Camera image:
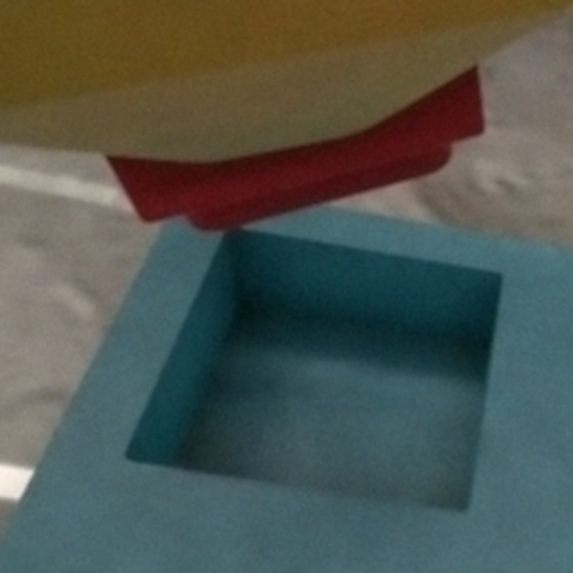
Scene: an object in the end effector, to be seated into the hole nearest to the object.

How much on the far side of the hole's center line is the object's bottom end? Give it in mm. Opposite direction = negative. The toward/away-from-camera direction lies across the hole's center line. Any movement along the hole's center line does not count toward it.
13.6

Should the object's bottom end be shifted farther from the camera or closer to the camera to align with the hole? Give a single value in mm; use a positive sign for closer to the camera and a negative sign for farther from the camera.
13.6

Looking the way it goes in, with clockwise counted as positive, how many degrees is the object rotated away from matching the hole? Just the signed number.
-24.2

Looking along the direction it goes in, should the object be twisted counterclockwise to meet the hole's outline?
No.

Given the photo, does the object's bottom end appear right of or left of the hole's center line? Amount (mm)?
Left, 2.6 mm

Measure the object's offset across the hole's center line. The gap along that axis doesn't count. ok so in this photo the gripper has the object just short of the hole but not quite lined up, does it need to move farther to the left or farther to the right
farther to the right

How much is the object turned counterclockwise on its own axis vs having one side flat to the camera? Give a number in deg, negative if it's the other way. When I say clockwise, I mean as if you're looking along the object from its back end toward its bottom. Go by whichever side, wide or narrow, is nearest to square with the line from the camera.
-0.4

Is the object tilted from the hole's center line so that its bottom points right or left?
Right

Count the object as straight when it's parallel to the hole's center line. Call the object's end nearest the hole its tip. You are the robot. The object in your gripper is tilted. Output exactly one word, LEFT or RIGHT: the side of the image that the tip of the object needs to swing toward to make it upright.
LEFT

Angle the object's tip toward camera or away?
toward

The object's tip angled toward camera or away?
away
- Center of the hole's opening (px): (336, 355)
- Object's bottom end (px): (303, 121)
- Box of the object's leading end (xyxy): [162, 21, 461, 243]
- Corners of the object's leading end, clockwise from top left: (162, 77), (395, 21), (461, 169), (190, 243)
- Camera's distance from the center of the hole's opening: 10.6 cm
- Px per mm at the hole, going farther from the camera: 6.8
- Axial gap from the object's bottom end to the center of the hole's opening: 22.3 mm
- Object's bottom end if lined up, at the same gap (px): (333, 209)
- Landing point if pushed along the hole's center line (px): (310, 270)
